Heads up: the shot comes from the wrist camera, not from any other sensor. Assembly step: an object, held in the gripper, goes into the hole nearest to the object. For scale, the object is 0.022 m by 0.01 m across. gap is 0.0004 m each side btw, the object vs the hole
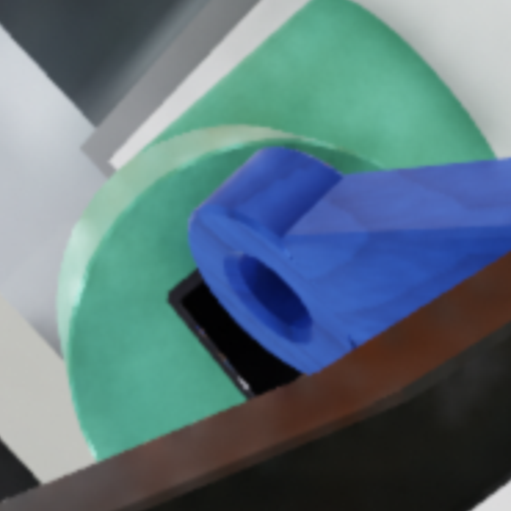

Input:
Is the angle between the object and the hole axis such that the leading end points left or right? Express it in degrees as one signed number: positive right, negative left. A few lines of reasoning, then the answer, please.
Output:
Leading end at [246, 265]
30 mm back along its center line: [418, 262]
If it were straight, that would be at [297, 309]
The difference has a component of 126.3 px right
At about 11.47 px/mm, that's 126.3 / 11.47 = 11.0 mm
Its tail end leans asin(11.0 / 30) = 22° that way, so its leading end points left
So: -22
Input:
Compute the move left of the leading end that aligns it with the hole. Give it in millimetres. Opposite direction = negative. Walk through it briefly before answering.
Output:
Leading end at [246, 265], hole at [282, 352]
Gap along the axis ≈ 4.0 mm
Pushed straight in, it lands at [240, 260]
Its miss has a component of 42.2 px left
Scale that way ≈ 9.39 px/mm
Offset = 42.2 / 9.39 = 4.5 mm
So: -4.5
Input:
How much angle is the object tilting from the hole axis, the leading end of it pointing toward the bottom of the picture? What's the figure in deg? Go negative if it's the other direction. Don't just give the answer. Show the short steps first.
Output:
Leading end at [246, 265]
30 mm back along its center line: [418, 262]
If it were straight, that would be at [297, 309]
The difference has a component of 40.6 px toward the top of the picture
At about 11.61 px/mm, that's 40.6 / 11.61 = 3.5 mm
Its tail end leans asin(3.5 / 30) = 7° that way, so its leading end points toward the bottom of the picture
So: +7
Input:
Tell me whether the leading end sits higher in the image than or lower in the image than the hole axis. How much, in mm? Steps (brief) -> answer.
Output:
Leading end at [246, 265], hole at [282, 352]
Gap along the axis ≈ 4.0 mm
Pushed straight in, it lands at [240, 260]
Its miss has a component of 92.9 px toward the top of the picture
Scale that way ≈ 9.43 px/mm
Offset = 92.9 / 9.43 = 9.9 mm
So: 9.9 mm higher
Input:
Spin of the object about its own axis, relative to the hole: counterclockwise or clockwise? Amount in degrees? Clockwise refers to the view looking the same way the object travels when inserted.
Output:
1 degree clockwise
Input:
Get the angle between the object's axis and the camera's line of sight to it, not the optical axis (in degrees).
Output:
30
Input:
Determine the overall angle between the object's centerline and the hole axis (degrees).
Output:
23
